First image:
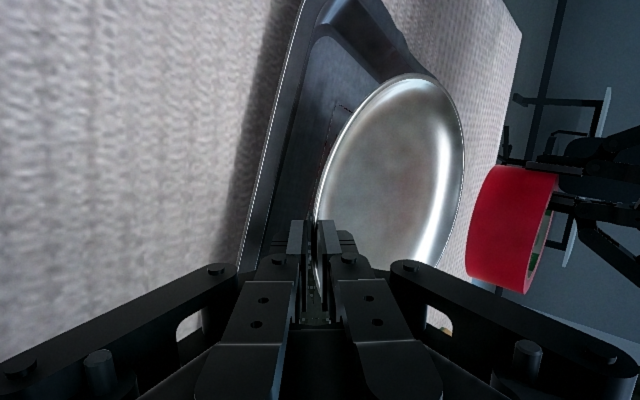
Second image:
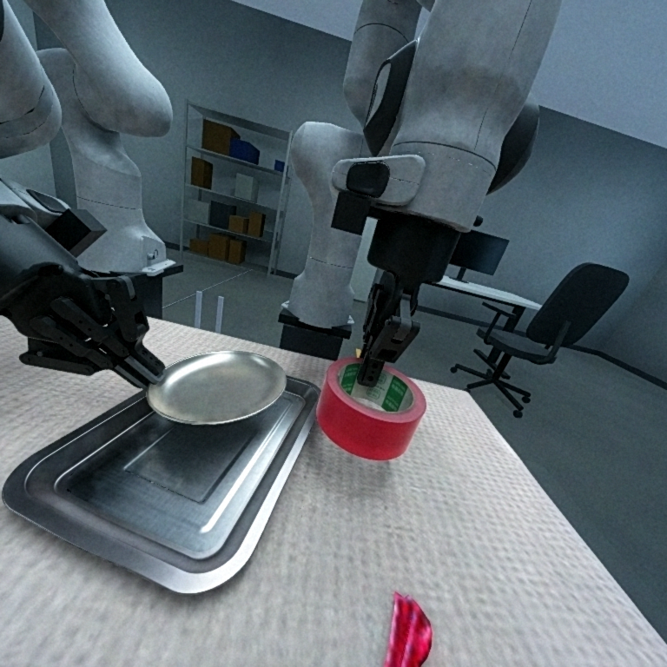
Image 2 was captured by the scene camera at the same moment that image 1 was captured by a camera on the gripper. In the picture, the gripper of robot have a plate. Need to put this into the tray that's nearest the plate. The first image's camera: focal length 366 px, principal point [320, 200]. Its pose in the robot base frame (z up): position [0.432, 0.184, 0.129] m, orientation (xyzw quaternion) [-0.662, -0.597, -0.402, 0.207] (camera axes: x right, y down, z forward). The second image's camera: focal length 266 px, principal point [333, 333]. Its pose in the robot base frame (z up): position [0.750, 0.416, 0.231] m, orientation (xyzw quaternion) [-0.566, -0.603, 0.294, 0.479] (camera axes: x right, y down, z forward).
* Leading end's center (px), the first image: [386, 202]
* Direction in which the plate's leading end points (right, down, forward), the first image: [-0.70, -0.22, 0.68]
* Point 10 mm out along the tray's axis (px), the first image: [369, 241]
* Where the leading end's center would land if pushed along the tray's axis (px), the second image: [221, 403]
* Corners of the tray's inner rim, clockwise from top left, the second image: [3, 484], [216, 353], [320, 390], [217, 587]
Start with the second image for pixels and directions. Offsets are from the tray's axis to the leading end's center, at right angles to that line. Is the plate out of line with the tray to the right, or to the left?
right
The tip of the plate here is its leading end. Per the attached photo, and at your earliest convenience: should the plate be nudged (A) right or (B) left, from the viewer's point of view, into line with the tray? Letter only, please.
B
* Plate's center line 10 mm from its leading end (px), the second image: [222, 381]
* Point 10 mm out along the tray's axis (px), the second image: [217, 413]
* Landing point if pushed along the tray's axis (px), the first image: [356, 195]
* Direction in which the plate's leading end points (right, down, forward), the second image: [-0.12, 0.92, 0.38]
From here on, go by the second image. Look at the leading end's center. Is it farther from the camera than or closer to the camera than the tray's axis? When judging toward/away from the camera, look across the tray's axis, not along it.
Farther
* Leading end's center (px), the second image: [223, 389]
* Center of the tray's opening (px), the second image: [216, 421]
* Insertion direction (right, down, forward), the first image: [-0.78, -0.21, 0.59]
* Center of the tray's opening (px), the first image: [355, 237]
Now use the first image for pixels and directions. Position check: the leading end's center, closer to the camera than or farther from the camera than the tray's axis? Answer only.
Closer
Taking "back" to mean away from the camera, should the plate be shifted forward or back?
back
